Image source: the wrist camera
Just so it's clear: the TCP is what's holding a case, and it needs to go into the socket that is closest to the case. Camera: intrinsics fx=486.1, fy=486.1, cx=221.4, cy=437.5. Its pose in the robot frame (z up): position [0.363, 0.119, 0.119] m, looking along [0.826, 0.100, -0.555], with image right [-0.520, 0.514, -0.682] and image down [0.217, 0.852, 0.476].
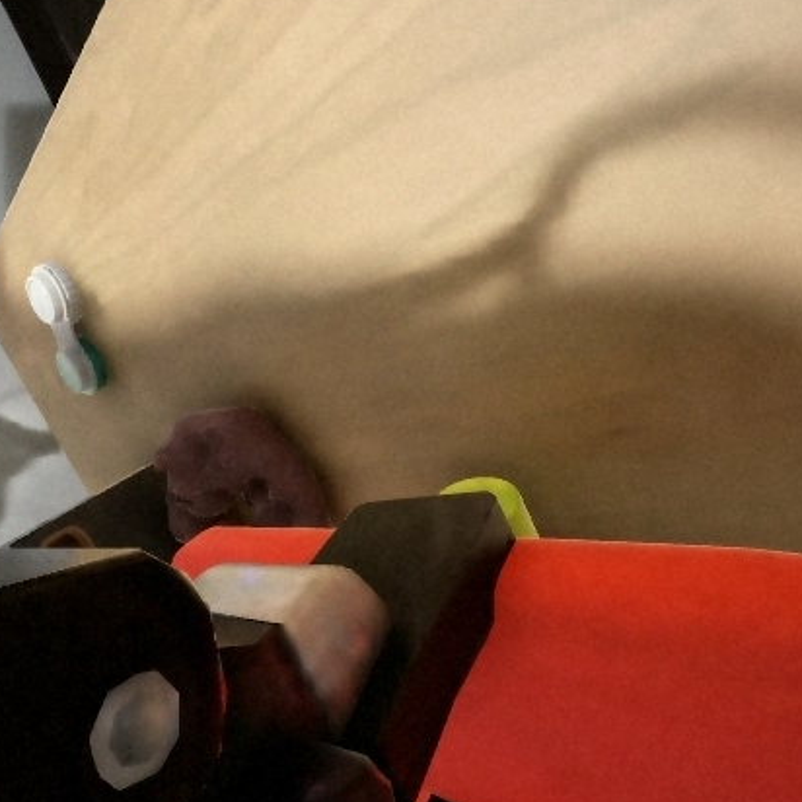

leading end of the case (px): (229, 612)
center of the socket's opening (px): (81, 577)
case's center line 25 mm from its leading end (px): (302, 631)
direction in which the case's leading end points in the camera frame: [-0.57, 0.14, 0.81]
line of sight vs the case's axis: 37 degrees
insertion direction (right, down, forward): [-0.52, 0.22, 0.83]
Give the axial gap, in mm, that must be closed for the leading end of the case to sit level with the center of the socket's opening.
Hard to tell at this size: about 114 to 140 mm. A closer look would help.
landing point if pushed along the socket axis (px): (76, 589)
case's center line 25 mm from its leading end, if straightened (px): (296, 622)
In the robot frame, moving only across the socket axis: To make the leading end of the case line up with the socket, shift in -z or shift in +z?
-z
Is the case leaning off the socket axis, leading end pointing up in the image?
yes
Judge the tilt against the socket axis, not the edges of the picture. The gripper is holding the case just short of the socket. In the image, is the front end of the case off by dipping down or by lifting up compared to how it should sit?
up
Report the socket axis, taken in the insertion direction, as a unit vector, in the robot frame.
[1.00, 0.00, 0.00]
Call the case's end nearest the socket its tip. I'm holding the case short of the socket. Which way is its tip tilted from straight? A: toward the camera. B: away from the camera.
A
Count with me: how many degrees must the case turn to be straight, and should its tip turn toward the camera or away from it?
4 degrees, away from the camera.
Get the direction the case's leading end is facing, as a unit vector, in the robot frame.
[1.00, -0.09, 0.01]
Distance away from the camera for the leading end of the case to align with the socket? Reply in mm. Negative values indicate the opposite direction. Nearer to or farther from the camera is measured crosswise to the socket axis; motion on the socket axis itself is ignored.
0.9
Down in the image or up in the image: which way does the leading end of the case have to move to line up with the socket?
up
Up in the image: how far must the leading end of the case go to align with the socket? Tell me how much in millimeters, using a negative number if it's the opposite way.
5.6
